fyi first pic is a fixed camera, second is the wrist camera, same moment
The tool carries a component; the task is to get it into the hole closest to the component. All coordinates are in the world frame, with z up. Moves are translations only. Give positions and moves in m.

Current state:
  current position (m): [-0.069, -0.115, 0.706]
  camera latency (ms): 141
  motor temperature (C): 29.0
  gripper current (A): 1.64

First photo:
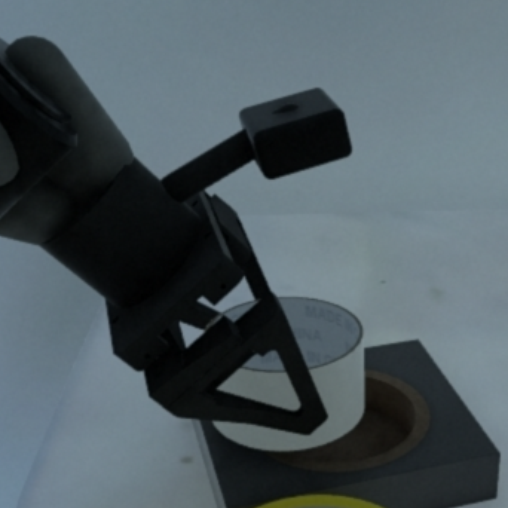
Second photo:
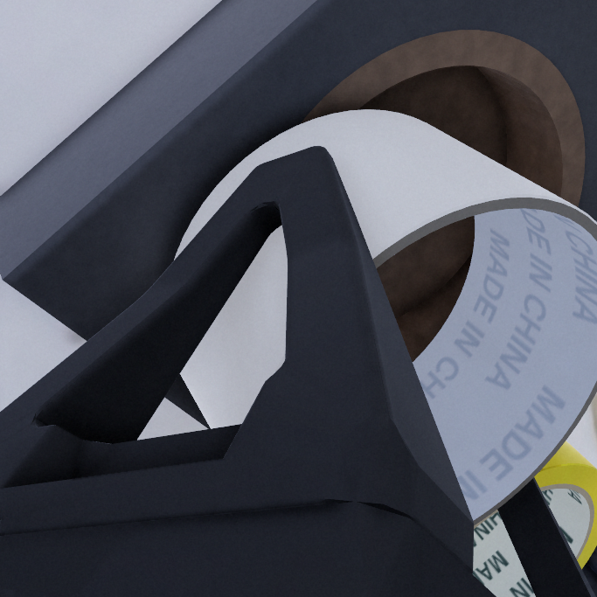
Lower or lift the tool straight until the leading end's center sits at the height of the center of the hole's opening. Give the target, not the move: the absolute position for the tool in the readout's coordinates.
[-0.069, -0.115, 0.703]
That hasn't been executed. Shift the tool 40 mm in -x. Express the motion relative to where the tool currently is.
[-0.040, 0.000, 0.000]
